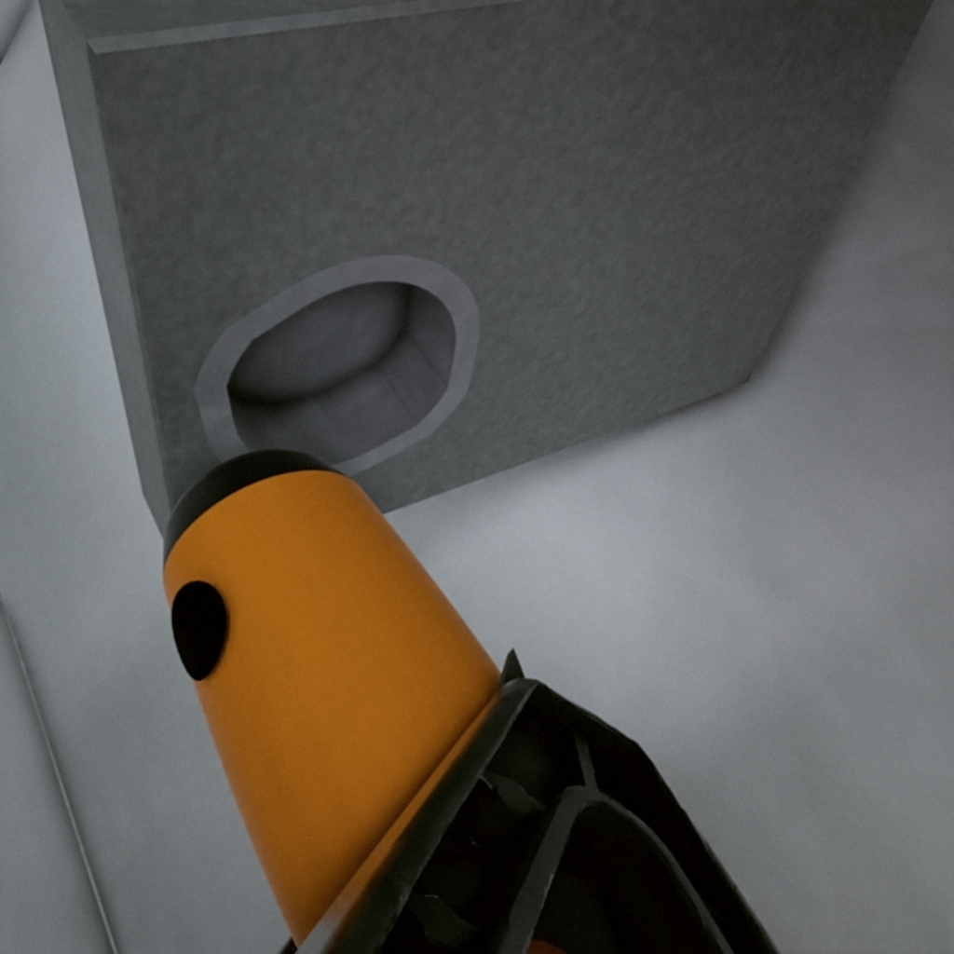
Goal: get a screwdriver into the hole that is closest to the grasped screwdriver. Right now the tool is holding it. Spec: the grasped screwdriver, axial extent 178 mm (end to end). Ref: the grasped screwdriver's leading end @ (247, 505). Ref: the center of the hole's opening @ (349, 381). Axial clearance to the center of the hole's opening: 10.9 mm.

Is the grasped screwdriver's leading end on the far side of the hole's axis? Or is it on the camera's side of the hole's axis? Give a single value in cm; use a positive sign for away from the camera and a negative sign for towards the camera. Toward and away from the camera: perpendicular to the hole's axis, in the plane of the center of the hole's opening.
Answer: -0.4
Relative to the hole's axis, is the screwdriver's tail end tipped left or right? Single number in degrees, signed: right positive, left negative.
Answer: 1
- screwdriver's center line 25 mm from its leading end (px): (350, 696)
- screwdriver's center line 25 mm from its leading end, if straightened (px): (348, 698)
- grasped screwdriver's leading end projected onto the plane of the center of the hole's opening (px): (211, 435)
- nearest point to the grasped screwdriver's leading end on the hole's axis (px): (391, 445)
